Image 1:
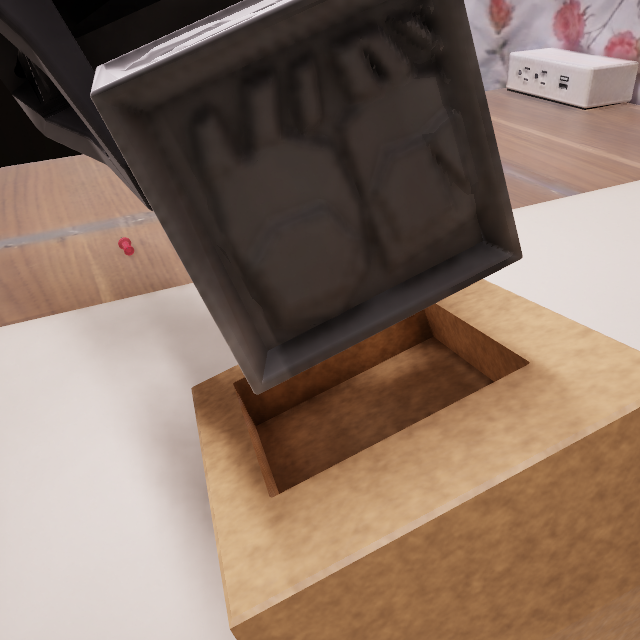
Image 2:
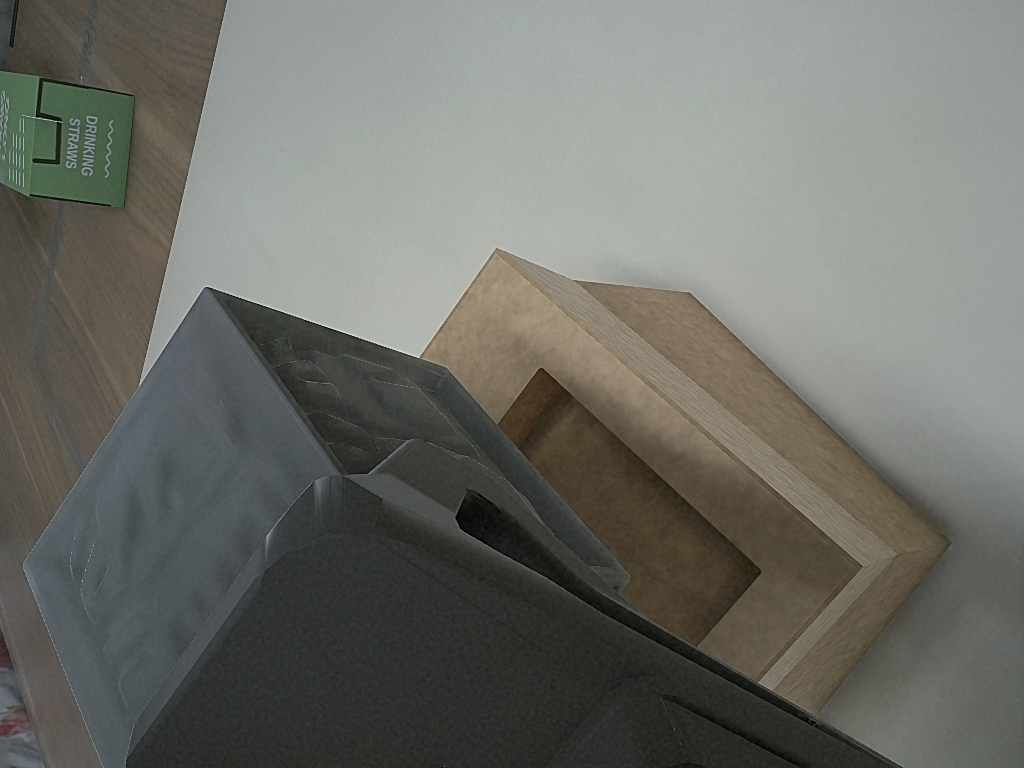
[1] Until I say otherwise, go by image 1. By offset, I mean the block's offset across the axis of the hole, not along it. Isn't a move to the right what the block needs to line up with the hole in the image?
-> No

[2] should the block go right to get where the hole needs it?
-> no

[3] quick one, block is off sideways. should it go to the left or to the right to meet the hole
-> to the left

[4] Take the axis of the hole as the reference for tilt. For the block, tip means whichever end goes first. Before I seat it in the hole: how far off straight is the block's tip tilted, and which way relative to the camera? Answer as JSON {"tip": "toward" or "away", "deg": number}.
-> {"tip": "away", "deg": 8}

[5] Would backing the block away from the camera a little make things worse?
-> No
